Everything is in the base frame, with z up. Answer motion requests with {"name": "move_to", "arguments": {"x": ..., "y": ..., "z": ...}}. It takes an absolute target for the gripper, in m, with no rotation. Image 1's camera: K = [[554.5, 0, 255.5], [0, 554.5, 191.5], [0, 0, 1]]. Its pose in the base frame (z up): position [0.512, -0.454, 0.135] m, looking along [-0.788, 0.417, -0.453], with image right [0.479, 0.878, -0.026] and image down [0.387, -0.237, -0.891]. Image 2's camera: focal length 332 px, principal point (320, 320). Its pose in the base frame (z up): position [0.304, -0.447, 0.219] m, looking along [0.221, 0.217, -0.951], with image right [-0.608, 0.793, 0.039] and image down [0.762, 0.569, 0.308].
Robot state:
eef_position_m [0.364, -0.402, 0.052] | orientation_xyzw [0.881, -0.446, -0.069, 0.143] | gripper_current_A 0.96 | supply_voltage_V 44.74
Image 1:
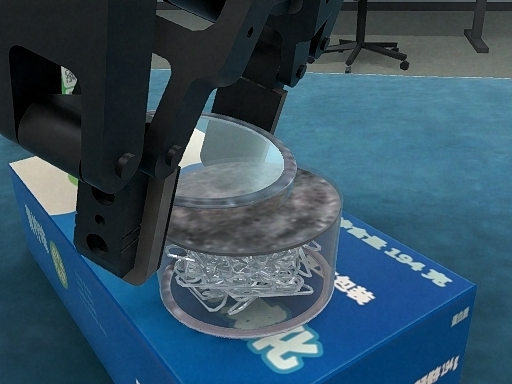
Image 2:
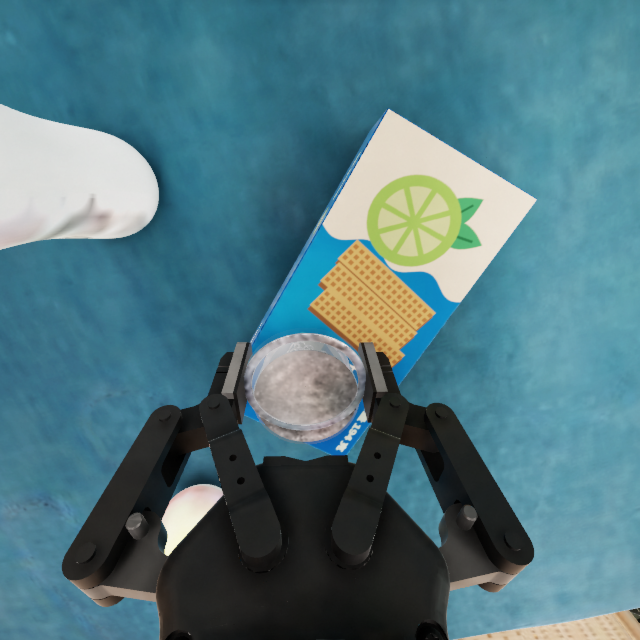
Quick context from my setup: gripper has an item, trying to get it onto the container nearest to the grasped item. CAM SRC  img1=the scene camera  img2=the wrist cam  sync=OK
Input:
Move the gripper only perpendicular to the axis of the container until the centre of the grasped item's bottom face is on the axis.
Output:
{"name": "move_to", "arguments": {"x": 0.377, "y": -0.392, "z": 0.052}}
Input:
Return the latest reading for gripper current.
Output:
0.96 A
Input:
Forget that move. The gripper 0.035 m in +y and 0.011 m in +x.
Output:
{"name": "move_to", "arguments": {"x": 0.375, "y": -0.367, "z": 0.052}}
